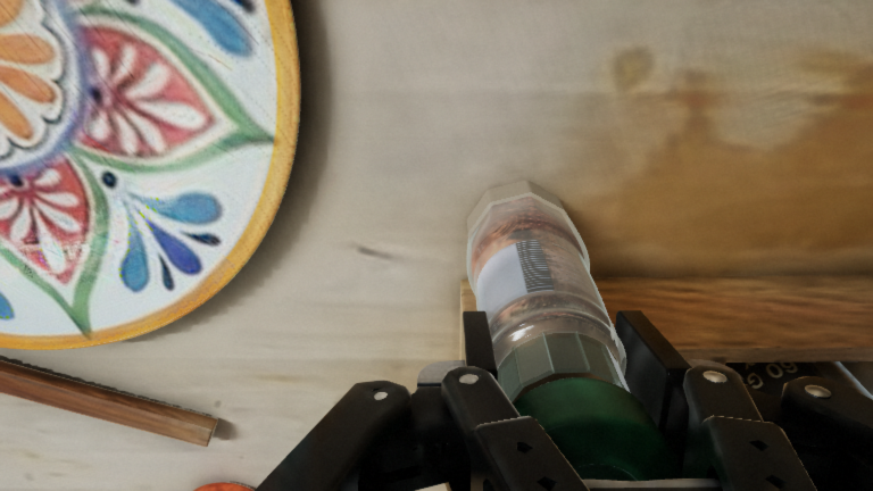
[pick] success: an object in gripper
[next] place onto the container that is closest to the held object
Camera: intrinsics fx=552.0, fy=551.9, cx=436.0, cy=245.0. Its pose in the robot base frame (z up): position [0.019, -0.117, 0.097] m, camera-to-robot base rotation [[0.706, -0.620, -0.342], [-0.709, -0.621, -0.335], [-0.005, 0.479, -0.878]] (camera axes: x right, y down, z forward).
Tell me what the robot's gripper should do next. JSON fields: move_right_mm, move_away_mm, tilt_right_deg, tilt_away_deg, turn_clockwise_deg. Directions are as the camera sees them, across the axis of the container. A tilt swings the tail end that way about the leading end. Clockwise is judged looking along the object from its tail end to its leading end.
{"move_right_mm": 0.2, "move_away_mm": -1.8, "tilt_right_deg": -2, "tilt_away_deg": 9, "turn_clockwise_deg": 0}
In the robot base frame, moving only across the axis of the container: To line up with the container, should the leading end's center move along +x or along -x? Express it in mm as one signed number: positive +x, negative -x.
1.0
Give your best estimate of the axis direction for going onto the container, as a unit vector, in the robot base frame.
[0.00, 0.00, -1.00]
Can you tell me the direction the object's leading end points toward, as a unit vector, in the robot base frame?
[-0.10, -0.12, -0.99]
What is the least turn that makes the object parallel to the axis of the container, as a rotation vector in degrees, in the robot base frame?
[7, -6, 0]
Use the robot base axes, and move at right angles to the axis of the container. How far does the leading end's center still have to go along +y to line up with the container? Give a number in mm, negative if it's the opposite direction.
1.5
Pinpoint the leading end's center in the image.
[573, 445]
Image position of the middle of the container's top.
[566, 418]
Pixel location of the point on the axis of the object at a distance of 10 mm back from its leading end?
[582, 475]
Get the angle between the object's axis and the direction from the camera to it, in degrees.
41°
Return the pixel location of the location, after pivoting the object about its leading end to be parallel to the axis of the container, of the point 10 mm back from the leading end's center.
[582, 480]
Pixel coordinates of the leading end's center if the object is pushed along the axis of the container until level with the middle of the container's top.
[567, 423]
